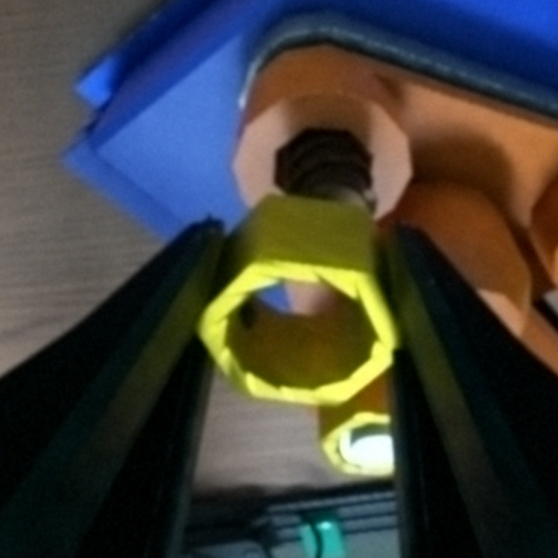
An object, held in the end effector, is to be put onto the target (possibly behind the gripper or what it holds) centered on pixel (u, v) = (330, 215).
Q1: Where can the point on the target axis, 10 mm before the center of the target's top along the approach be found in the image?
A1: [333, 249]
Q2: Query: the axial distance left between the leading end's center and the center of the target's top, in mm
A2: 16.5 mm
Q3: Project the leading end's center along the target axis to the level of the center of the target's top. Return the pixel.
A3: [304, 206]
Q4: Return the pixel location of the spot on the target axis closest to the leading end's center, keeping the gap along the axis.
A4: [335, 274]
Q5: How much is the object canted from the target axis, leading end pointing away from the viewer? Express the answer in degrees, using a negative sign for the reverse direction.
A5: 4
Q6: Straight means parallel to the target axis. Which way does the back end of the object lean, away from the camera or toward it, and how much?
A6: Toward the camera, 4 degrees.
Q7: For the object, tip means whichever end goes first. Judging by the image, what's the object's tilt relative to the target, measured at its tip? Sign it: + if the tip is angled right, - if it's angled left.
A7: 3°
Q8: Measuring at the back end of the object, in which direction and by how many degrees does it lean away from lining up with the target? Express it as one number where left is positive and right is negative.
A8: +3°
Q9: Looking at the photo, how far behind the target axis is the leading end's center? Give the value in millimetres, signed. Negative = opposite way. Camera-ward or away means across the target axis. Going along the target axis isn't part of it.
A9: -2.7
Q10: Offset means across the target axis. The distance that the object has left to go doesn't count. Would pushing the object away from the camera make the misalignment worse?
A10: No
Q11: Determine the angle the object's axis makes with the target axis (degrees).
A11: 5°
